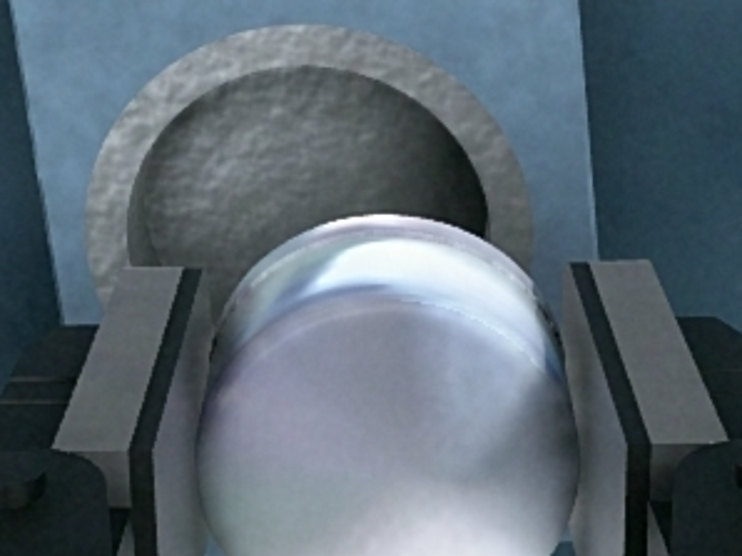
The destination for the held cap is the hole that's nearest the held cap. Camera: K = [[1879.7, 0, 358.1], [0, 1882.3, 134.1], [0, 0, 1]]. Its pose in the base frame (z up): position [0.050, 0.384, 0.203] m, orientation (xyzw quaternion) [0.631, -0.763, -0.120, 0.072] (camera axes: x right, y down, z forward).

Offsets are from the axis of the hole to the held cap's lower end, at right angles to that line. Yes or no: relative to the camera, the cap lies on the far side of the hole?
Yes
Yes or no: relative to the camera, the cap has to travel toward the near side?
Yes
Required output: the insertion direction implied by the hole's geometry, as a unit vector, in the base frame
[0.00, 0.00, -1.00]
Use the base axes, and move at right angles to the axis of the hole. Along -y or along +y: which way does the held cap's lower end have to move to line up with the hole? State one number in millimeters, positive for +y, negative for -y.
7.4
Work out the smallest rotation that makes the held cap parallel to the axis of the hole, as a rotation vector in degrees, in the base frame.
[-1, 2, 0]
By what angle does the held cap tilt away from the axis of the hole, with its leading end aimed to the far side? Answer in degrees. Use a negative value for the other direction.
-2
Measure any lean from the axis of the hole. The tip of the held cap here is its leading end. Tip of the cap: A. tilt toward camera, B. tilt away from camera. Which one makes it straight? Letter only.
B
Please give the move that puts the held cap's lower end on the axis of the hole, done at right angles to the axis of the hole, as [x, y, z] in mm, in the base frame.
[5.7, 7.4, 0.0]
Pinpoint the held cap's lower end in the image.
(387, 369)
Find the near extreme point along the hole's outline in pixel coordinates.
(330, 62)
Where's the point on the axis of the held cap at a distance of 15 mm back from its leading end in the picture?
(386, 450)
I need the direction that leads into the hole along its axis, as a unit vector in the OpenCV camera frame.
[0.04, -0.27, 0.96]
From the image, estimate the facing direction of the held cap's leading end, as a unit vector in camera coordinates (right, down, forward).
[0.02, -0.31, 0.95]
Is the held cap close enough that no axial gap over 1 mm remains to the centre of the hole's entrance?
no
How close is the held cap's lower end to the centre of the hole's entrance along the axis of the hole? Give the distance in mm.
22.2 mm
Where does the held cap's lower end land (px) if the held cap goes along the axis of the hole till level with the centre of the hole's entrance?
(393, 280)
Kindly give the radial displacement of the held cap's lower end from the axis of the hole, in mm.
9.3 mm
